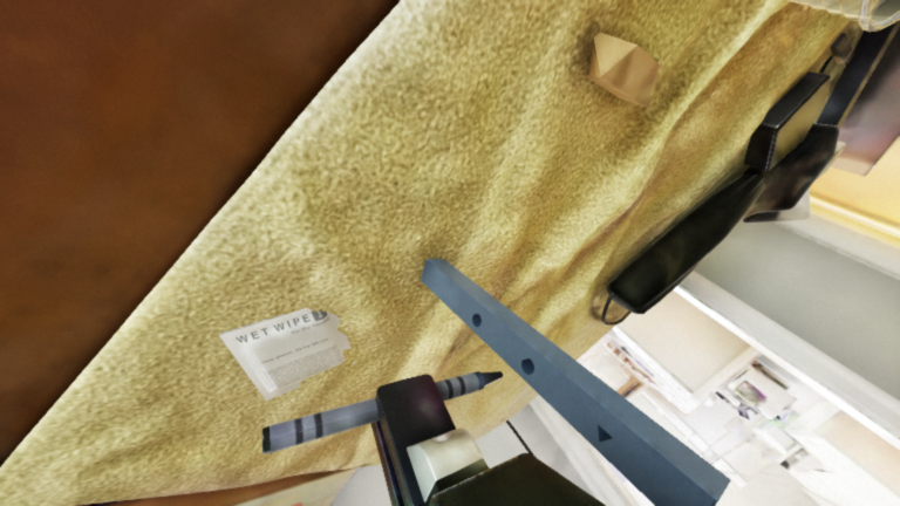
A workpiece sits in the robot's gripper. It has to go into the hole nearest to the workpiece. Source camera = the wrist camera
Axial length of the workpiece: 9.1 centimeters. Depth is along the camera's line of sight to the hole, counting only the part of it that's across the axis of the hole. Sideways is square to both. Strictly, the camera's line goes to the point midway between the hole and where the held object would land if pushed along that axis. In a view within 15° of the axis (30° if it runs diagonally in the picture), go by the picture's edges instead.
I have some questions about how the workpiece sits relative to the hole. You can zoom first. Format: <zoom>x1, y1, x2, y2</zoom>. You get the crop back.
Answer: <zoom>430, 290, 560, 420</zoom>
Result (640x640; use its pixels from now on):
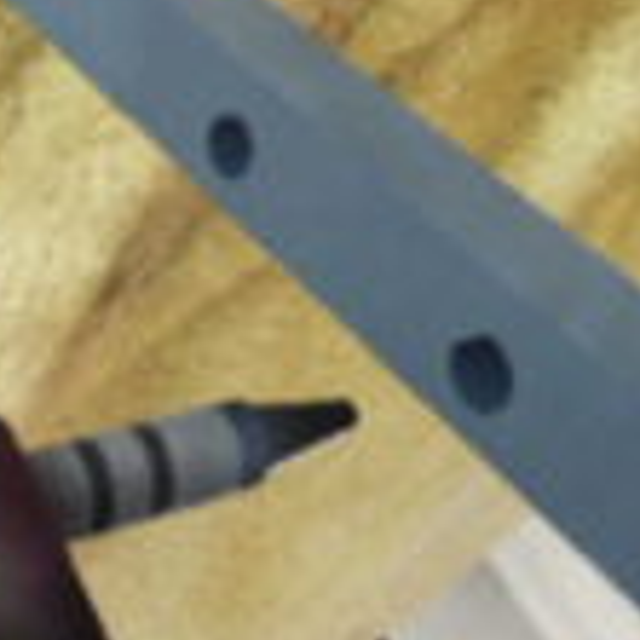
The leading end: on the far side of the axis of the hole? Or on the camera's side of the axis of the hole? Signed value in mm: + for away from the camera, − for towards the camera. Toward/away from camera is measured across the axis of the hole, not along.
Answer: -0.1
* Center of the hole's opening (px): [480, 373]
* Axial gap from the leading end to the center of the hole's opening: 18.1 mm
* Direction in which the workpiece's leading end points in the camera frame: [0.86, -0.03, 0.50]
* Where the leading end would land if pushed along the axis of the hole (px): [481, 374]
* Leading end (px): [353, 412]
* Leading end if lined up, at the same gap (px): [352, 411]
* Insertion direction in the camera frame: [0.79, 0.03, 0.61]
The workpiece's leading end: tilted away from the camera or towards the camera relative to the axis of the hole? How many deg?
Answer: 8° towards
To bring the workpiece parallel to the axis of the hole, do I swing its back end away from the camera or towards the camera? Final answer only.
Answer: Towards
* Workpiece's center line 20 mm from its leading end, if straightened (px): [184, 462]
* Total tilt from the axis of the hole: 8°
